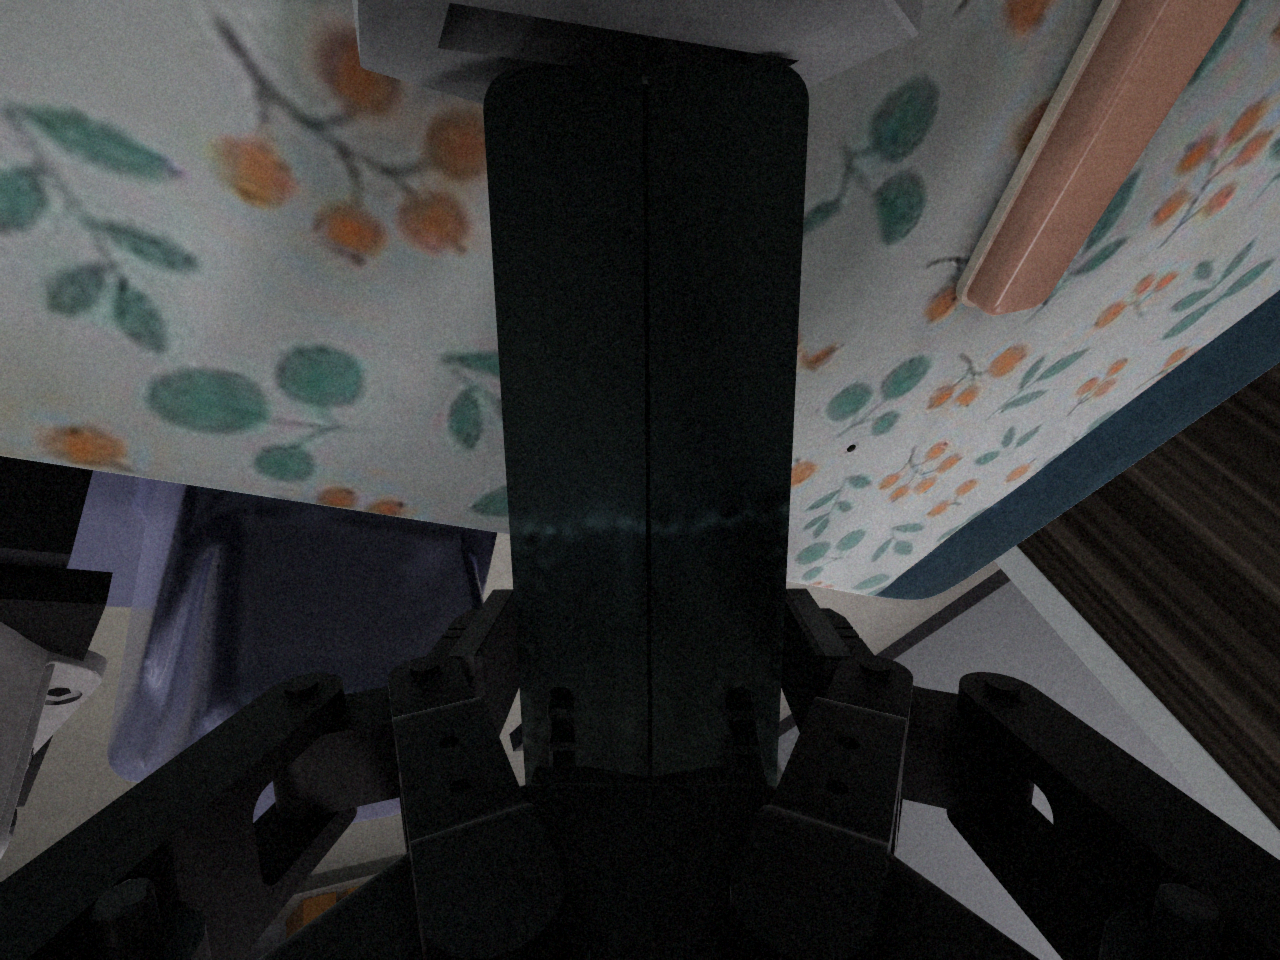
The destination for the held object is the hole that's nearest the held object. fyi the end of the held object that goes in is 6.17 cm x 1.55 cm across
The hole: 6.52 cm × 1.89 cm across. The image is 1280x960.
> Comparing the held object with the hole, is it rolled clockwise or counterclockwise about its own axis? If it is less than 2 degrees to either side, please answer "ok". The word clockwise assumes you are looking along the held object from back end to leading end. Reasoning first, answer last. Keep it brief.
Across its leading end, its midline runs from [505, 85] to [787, 79]
Matched to the hole, that would run from [503, 59] to [763, 102]
So it's rolled about 25° counterclockwise
Final answer: counterclockwise
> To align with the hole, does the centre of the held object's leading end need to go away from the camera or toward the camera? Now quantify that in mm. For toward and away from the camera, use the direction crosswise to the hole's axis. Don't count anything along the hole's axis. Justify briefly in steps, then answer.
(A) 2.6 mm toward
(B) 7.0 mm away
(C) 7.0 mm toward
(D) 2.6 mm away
Leading end at [645, 82], hole at [624, 54]
Gap along the axis ≈ 2.6 mm
Pushed straight in, it lands at [645, 67]
Its miss has a component of 13.5 px away from the camera
Scale that way ≈ 1.93 px/mm
Offset = 13.5 / 1.93 = 7.0 mm
Final answer: C
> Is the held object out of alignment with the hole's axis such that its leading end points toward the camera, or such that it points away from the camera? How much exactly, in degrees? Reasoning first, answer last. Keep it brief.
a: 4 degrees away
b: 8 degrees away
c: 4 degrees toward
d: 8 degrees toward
If it were straight, the held object would be seen about 74° from end-on
It's seen about 70° from end-on
Its back end leans 74 - 70 = 4° toward the camera, so its leading end points away from the camera
Final answer: a
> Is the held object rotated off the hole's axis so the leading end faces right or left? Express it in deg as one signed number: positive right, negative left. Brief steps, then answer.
Leading end at [645, 82]
50 mm back along its center line: [647, 340]
If it were straight, that would be at [647, 339]
The difference has a component of 0.2 px left
At about 4.53 px/mm, that's 0.2 / 4.53 = 0.0 mm
Its back end leans asin(0.0 / 50) = 0° that way
Final answer: 0
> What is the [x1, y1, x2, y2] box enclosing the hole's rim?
[437, 2, 799, 90]
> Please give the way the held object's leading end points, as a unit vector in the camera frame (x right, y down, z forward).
[-0.01, -0.97, -0.23]
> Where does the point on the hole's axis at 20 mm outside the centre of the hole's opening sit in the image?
[626, 172]
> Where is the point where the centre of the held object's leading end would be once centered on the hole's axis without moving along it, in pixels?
[625, 70]
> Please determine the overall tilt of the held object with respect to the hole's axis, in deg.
4 degrees
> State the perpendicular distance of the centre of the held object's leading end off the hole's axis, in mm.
8.0 mm
